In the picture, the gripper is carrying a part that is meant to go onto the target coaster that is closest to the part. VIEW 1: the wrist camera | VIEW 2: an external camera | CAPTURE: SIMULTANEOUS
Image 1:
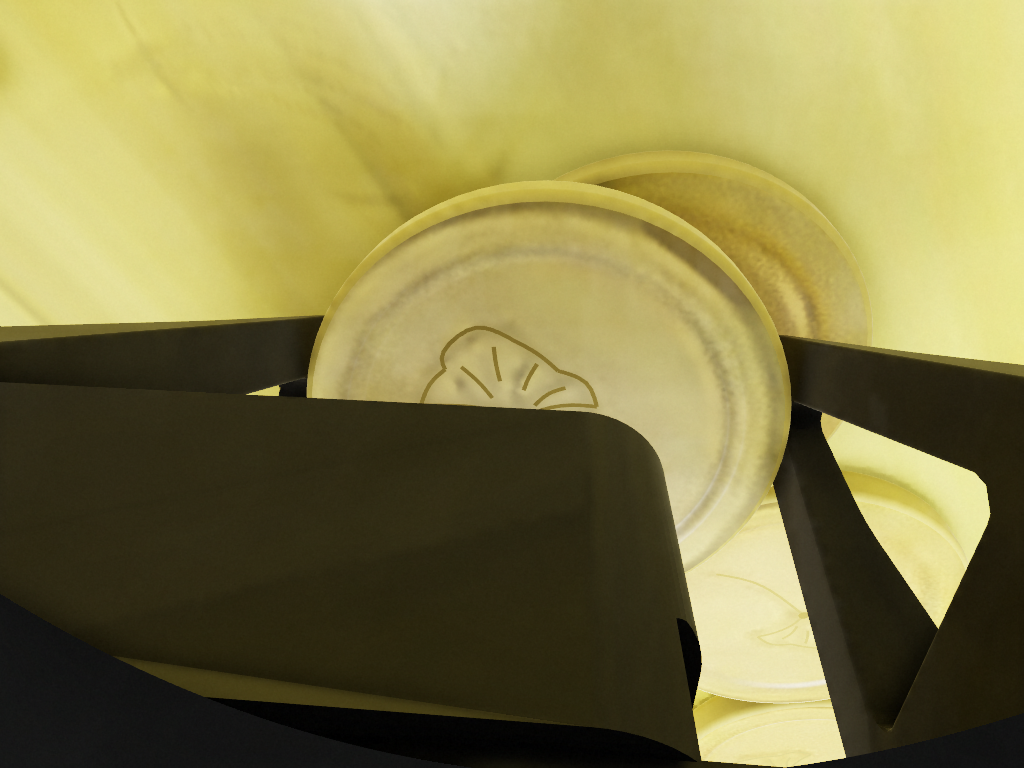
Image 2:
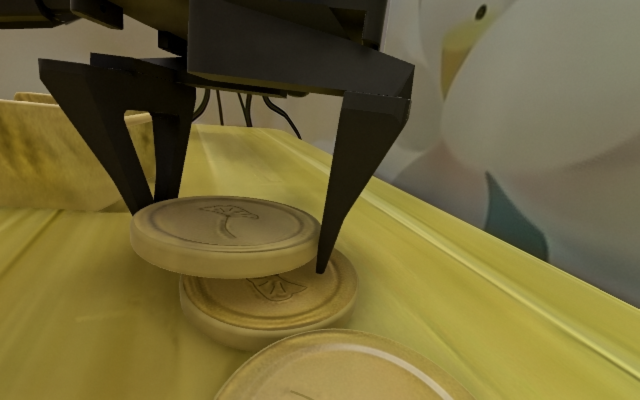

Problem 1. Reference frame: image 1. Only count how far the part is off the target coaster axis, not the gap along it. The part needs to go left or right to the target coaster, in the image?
Right
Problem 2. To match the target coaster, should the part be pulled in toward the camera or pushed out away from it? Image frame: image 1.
Pushed out
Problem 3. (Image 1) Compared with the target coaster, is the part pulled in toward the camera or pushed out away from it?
Pulled in
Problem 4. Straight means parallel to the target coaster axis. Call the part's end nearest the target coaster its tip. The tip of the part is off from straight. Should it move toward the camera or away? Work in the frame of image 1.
toward
